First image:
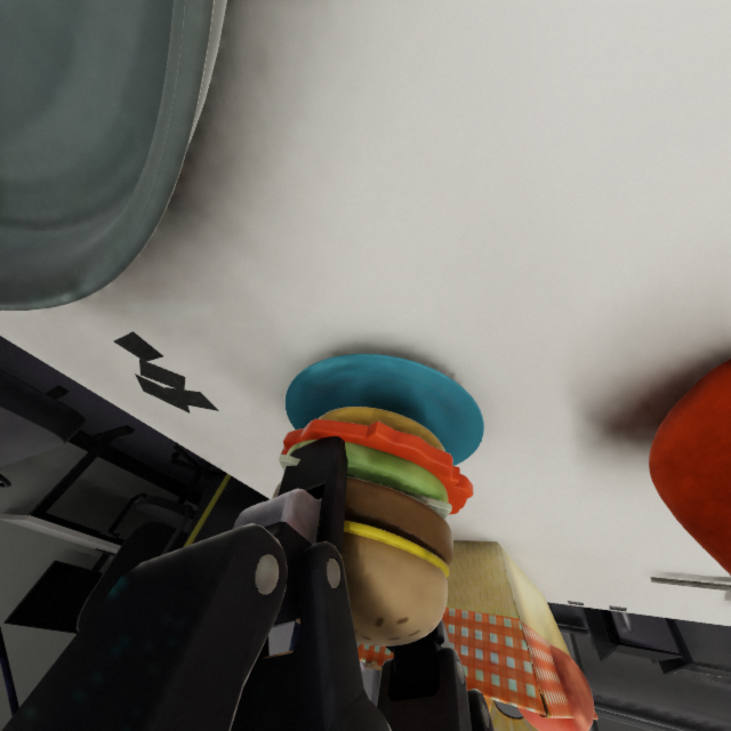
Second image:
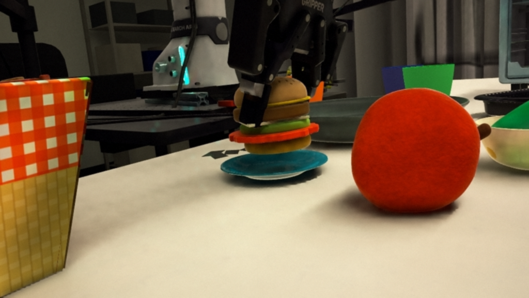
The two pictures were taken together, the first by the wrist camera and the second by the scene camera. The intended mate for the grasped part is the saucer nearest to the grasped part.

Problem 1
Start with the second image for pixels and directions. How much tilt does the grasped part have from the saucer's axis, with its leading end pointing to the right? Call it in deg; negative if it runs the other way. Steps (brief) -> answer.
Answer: Leading end at (278, 148)
50 mm back along its center line: (272, 94)
If it were straight, that would be at (273, 94)
The difference has a component of 1.2 px to the left
At about 1.11 px/mm, that's 1.2 / 1.11 = 1.1 mm
Its back end leans asin(1.1 / 50) = 1° that way, so its leading end points to the right
Final answer: +1
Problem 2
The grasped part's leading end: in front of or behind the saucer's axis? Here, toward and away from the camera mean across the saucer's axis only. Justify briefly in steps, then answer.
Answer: The second image: leading end at (278, 148), saucer at (273, 160)
The first image: leading end at (377, 443), saucer at (380, 429)
Let g be the gap along the axis, d the offset away from the second image's camera, and s the offset to the right in the second image
s ≈ 4.8 mm
In the second image it looks 11.0 mm out along the axis: 0.98 g + 0.22 d = 11.0
In the first image it looks -0.1 mm across the axis (right is positive): -0.94 d + 0.34 s = -0.1
Solving: g = 10.8 mm, d = 1.8 mm
Final answer: behind
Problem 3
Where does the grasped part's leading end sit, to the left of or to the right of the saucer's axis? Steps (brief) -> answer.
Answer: Leading end at (278, 148), saucer at (273, 160)
Gap along the axis ≈ 10.9 mm
Pushed straight in, it lands at (279, 160)
Its miss has a component of 5.2 px to the right
Scale that way ≈ 1.08 px/mm
Offset = 5.2 / 1.08 = 4.8 mm
Final answer: right
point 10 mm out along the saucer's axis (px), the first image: (377, 447)
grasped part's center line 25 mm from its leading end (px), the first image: (366, 499)
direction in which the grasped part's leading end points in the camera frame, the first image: [0.21, -0.70, 0.69]
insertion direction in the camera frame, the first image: [0.18, -0.69, 0.70]
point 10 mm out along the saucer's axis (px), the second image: (273, 150)
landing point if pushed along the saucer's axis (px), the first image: (380, 424)
